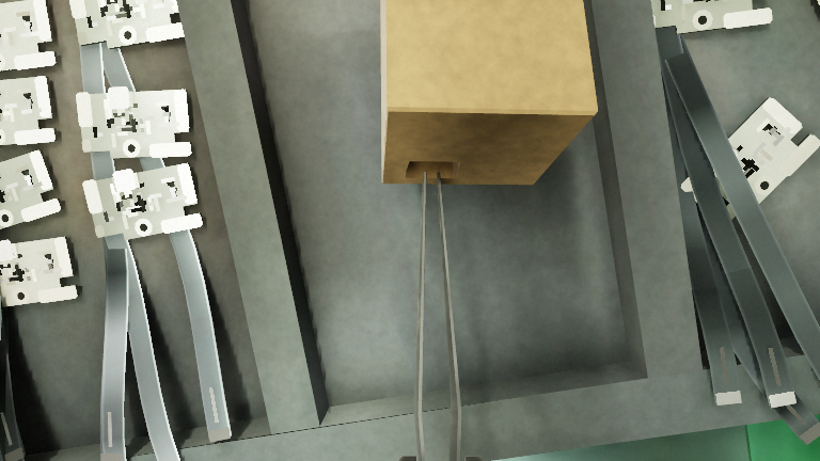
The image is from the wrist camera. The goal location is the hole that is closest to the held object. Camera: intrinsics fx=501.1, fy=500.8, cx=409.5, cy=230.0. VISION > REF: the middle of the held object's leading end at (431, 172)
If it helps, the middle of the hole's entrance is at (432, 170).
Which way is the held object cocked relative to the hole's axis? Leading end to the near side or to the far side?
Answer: near side
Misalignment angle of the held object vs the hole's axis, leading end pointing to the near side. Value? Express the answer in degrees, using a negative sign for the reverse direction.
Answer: 7
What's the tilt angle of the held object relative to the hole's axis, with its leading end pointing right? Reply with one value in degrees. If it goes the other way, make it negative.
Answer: 1
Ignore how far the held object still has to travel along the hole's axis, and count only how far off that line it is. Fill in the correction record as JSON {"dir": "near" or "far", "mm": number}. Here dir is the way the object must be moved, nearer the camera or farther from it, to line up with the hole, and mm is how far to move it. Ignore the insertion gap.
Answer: {"dir": "far", "mm": 2}
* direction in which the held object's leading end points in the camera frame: [-0.01, -0.99, 0.15]
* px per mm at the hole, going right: 4.5
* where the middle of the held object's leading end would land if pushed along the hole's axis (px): (431, 167)
